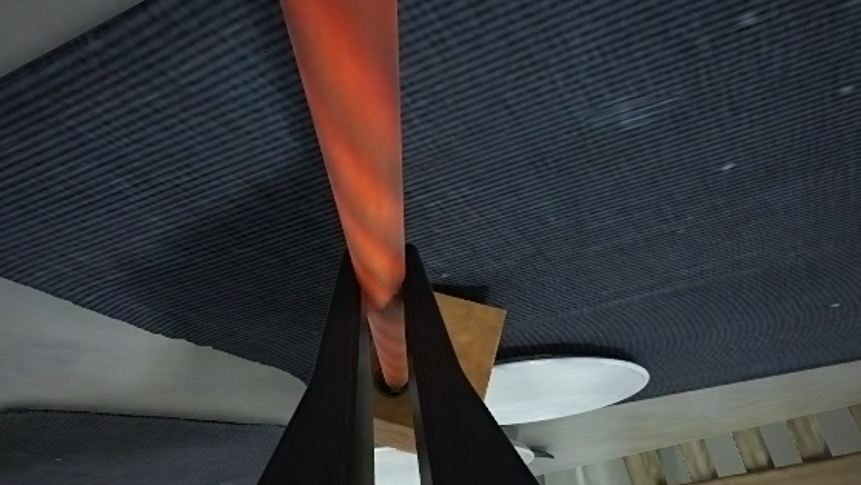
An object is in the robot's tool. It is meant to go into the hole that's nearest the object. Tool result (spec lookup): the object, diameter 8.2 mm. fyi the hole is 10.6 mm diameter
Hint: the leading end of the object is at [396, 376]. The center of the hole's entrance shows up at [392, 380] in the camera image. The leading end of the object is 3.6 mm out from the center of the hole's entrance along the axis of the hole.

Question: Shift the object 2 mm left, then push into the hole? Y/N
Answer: No. Tilt the object's rear end 8° away from the camera, pivoting on its leading end. Then make that move, and slide it straight in.
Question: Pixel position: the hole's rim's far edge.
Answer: [390, 365]
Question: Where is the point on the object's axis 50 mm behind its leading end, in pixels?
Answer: [392, 350]
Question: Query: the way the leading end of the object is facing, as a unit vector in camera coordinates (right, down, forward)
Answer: [-0.04, 0.29, 0.96]
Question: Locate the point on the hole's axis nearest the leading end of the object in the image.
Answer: [392, 377]
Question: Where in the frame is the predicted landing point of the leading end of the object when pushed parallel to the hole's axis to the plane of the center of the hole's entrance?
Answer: [396, 378]
